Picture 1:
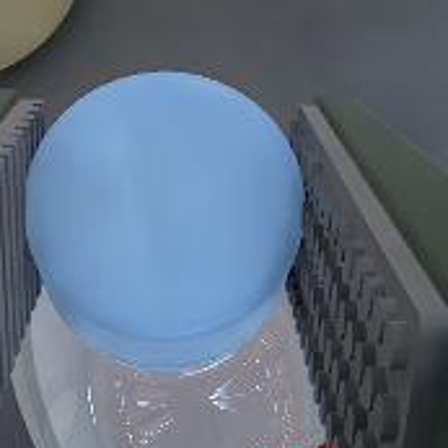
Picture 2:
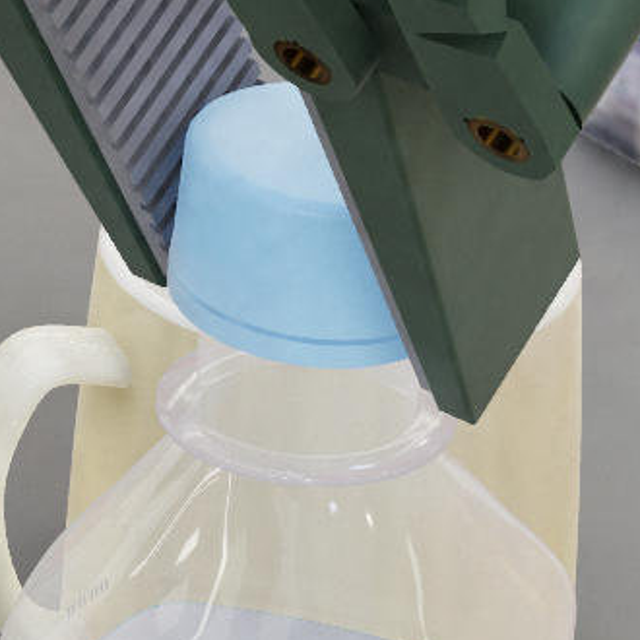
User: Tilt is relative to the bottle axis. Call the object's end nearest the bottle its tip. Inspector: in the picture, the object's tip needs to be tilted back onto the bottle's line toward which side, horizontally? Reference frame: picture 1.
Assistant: Right
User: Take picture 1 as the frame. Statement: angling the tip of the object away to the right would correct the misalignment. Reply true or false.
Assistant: true
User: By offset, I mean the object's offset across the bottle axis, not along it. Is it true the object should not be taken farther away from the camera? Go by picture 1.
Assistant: No
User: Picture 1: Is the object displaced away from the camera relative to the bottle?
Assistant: No
